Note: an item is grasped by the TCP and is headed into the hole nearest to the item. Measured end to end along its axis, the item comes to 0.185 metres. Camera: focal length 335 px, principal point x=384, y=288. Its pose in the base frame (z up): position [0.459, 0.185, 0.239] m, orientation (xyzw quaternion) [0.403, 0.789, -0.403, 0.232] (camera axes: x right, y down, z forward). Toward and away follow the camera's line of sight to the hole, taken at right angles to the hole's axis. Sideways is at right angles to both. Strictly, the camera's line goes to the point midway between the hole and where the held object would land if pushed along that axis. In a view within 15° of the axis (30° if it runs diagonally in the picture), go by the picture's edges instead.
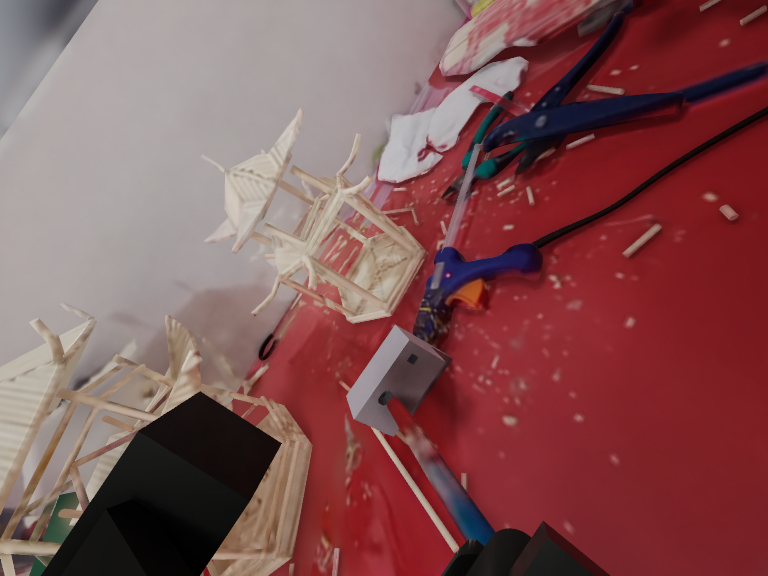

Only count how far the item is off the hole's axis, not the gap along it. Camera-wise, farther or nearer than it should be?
Farther

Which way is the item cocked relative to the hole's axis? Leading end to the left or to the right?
left

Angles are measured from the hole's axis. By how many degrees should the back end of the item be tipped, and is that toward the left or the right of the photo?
4°, toward the left.

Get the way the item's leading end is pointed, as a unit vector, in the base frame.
[0.02, -0.99, -0.12]

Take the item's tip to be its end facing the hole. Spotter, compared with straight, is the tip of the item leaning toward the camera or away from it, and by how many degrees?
Toward the camera, 5°

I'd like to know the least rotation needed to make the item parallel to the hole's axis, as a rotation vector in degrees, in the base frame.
[6, 0, -1]

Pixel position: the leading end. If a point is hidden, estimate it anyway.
x=392, y=403

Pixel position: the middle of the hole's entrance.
x=385, y=398

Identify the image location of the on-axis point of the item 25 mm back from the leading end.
x=408, y=425

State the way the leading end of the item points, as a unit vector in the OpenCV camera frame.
[-0.37, -0.27, 0.89]

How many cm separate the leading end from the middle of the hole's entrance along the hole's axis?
0.42 cm

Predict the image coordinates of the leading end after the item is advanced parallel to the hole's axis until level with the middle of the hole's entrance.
x=391, y=400
